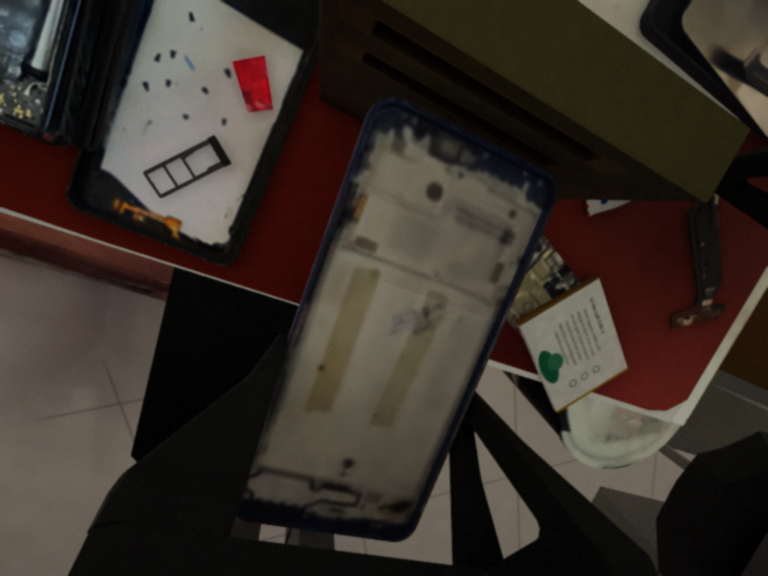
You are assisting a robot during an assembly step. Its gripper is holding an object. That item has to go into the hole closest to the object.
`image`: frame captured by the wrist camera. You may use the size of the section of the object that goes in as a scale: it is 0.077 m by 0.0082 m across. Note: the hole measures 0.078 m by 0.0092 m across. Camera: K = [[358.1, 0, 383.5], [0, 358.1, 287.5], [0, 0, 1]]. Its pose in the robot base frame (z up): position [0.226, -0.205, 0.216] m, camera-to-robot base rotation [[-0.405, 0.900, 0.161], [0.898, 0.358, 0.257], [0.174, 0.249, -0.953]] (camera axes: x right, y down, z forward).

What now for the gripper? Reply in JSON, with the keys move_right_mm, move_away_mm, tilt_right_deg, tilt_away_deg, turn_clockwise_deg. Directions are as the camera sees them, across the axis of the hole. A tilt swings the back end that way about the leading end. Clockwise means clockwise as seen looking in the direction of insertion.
{"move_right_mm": -6.8, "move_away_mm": -2.1, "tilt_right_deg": -3, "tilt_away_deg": 2, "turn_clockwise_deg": -1}
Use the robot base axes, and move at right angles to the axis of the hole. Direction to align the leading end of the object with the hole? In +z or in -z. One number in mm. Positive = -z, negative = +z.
0.0
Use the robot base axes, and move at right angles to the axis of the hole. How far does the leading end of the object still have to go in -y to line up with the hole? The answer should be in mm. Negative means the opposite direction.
7.1
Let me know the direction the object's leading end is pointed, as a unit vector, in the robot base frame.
[-1.00, -0.04, -0.06]
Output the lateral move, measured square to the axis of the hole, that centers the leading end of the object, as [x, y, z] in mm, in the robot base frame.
[0.0, -7.1, 0.0]
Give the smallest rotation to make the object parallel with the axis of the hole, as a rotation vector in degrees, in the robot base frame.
[0, 3, -2]
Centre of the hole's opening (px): (465, 115)
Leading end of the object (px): (476, 138)
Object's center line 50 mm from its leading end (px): (424, 269)
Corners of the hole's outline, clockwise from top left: (364, 50), (560, 164), (545, 166), (361, 61)
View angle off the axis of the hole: 71°
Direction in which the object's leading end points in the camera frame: [0.36, -0.93, -0.12]
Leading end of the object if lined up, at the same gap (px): (459, 128)
